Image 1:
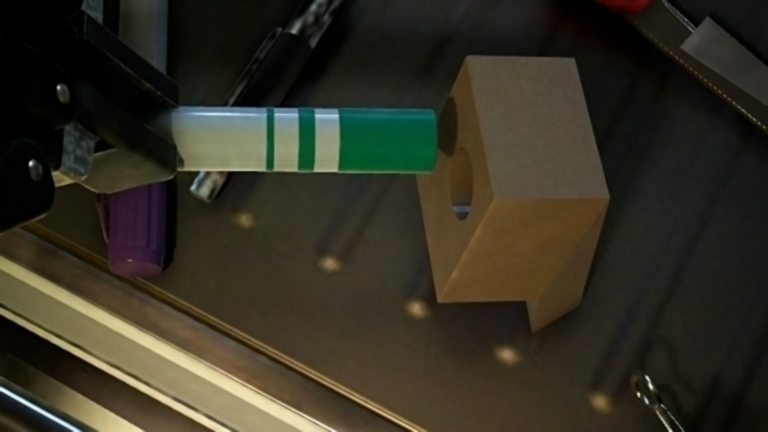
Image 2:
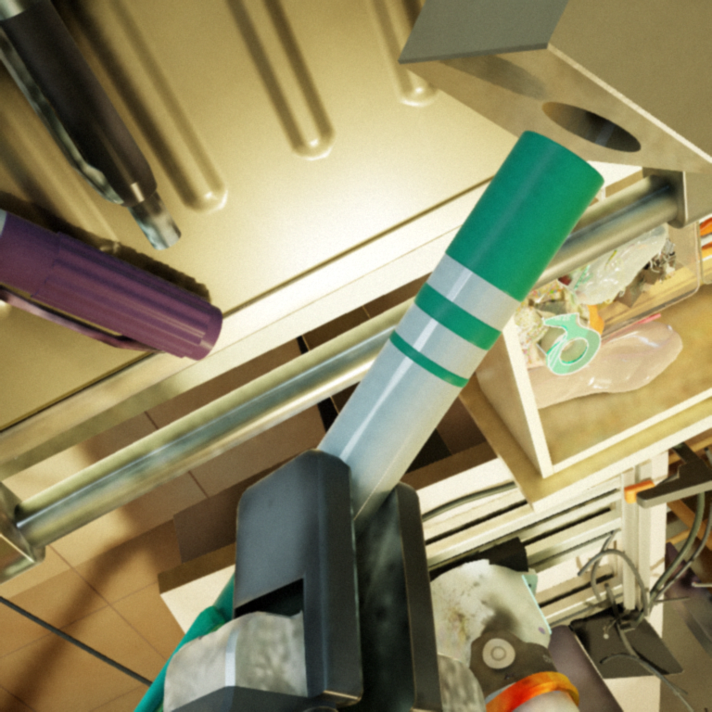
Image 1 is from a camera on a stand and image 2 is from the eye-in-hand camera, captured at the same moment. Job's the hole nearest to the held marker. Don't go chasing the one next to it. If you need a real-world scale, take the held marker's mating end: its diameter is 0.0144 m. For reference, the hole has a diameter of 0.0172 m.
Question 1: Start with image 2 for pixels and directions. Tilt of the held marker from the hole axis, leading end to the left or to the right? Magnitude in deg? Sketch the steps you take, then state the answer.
Leading end at (564, 155)
50 mm back along its center line: (385, 423)
If it were straight, that would be at (418, 447)
The difference has a component of 40.7 px to the left
At about 6.25 px/mm, that's 40.7 / 6.25 = 6.5 mm
Its rear end leans asin(6.5 / 50) = 7° that way, so its leading end points to the right
Answer: 7° right
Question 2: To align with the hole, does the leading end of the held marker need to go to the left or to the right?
right
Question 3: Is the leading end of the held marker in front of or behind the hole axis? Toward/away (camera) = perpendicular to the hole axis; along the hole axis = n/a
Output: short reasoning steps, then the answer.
Image 2: leading end at (564, 155), hole at (590, 127)
Image 1: leading end at (432, 141), hole at (461, 183)
Let g be the gap along the axis, d the offset away from image 2's camera, and s the offset to the right in image 2
s ≈ -1.6 mm
In image 2 it looks 5.1 mm out along the axis: 0.97 g + 0.24 d = 5.1
In image 1 it looks -9.6 mm across the axis (down is positive): 0.9 d + 0.44 s = -9.6
Solving: g = 7.7 mm, d = -9.9 mm
Answer: in front
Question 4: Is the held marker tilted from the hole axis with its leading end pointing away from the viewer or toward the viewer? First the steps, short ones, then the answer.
If it were straight, the held marker would be seen about 78° from end-on
It's seen about 81° from end-on
Its rear end leans 81 - 78 = 3° away from the viewer, so its leading end points toward the viewer
Answer: toward
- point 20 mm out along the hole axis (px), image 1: (377, 184)
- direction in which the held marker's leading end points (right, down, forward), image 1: [0.99, 0.01, 0.11]
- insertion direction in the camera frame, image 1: [0.97, -0.01, 0.25]
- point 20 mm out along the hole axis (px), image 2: (533, 240)
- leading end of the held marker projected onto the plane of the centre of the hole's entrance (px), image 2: (588, 108)
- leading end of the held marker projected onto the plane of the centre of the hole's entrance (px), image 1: (465, 141)
